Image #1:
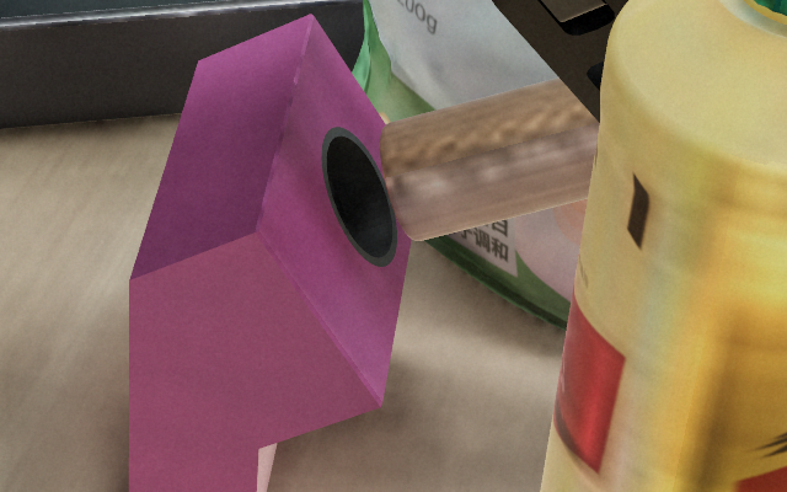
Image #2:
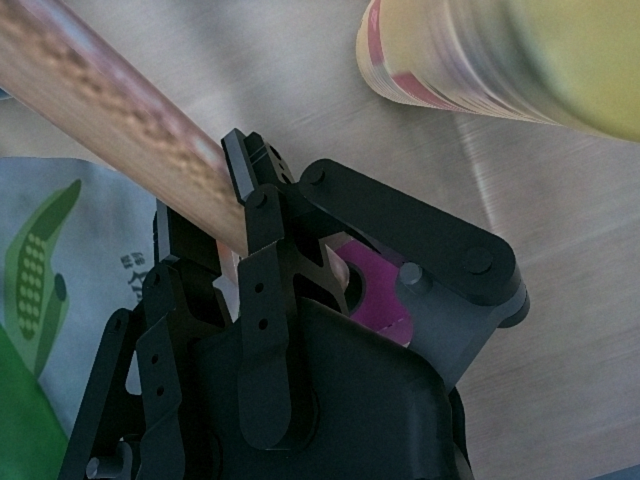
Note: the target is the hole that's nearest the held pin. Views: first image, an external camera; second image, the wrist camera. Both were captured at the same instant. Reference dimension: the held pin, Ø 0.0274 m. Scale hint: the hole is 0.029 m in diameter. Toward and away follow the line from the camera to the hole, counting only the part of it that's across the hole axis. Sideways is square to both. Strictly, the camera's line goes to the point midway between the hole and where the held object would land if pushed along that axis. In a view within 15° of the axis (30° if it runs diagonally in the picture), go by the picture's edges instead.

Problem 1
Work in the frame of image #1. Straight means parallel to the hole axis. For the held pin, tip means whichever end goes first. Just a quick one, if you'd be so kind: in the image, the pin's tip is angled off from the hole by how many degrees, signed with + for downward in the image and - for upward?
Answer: -6°
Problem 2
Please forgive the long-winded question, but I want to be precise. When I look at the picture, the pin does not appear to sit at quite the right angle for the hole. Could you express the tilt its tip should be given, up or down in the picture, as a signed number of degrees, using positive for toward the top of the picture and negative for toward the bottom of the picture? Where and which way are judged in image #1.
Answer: -6°
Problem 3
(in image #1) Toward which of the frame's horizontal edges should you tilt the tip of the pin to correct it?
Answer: Toward the bottom edge
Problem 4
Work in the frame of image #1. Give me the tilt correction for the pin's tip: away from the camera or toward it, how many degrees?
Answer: Away from the camera, 8°
